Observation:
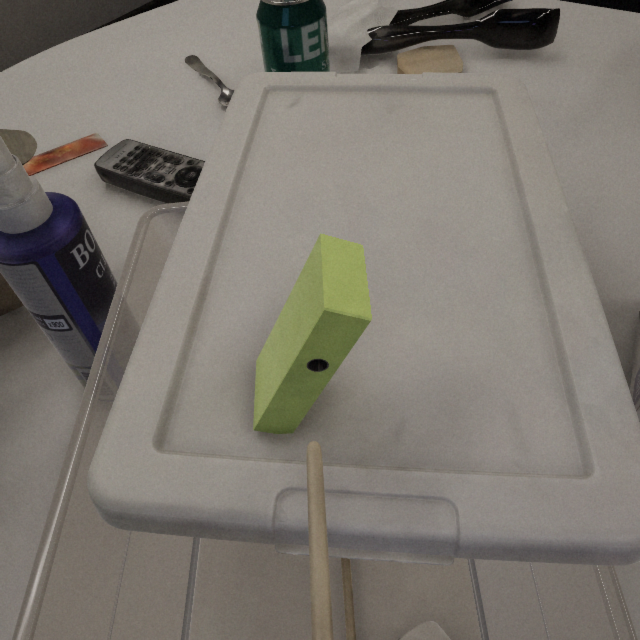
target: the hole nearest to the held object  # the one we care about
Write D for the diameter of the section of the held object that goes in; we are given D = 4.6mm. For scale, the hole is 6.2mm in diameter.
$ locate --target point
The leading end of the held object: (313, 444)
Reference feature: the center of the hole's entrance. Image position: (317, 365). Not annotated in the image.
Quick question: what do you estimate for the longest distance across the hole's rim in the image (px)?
19 px
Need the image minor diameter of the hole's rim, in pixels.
11 px
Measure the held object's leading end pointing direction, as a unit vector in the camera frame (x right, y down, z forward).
[-0.04, -0.62, 0.78]
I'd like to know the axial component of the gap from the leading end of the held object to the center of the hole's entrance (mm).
28.2 mm
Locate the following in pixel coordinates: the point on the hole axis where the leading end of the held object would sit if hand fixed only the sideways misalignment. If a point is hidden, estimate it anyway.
(320, 444)
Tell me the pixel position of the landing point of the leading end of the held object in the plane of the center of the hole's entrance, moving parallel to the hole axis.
(311, 365)
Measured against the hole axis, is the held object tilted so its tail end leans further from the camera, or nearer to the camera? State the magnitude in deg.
Nearer, 11°
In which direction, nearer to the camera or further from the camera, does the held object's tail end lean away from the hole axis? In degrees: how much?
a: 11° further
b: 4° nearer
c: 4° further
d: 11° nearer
d
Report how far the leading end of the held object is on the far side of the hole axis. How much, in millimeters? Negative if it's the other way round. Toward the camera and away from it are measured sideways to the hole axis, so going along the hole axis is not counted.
-0.1
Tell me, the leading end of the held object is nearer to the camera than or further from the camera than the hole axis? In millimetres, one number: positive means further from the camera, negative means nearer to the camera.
-0.1
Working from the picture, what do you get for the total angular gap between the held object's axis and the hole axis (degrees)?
11°
